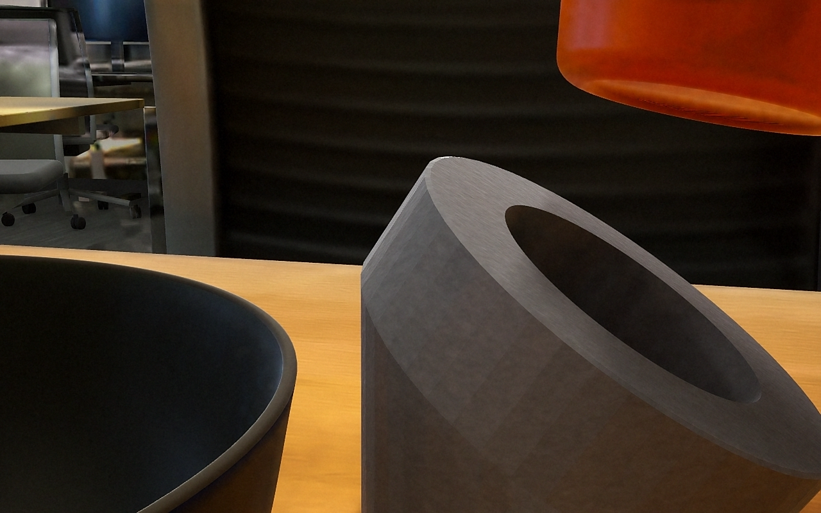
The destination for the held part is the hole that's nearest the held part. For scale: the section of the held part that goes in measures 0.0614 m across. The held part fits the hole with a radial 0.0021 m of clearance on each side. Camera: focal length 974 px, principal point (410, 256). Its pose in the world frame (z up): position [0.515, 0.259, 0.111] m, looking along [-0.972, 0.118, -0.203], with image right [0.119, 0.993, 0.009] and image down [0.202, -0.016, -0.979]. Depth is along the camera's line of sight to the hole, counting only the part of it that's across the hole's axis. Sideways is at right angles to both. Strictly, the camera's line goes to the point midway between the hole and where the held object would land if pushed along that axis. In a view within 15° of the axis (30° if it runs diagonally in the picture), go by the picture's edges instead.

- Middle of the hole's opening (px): (632, 296)
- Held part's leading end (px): (707, 108)
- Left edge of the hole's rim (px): (510, 206)
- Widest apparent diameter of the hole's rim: 316 px
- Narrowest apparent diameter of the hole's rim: 73 px
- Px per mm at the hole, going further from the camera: 1.1
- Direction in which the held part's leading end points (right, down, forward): [-0.20, 0.98, 0.09]
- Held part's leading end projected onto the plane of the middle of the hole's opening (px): (572, 287)
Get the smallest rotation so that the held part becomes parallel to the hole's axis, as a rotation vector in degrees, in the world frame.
[-18, 17, -5]
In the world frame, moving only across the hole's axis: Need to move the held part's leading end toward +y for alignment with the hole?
Yes
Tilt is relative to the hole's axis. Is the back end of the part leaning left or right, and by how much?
Left, 24.2°
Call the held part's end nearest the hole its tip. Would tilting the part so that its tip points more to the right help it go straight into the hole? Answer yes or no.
no
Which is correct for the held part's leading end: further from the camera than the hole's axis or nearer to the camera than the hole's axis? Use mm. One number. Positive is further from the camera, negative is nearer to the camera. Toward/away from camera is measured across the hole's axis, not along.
-23
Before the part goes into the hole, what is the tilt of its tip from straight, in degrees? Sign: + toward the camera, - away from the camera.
+9.1°
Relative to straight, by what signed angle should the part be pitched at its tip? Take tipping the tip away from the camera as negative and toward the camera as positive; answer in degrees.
-9.1°
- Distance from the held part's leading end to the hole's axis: 26 mm
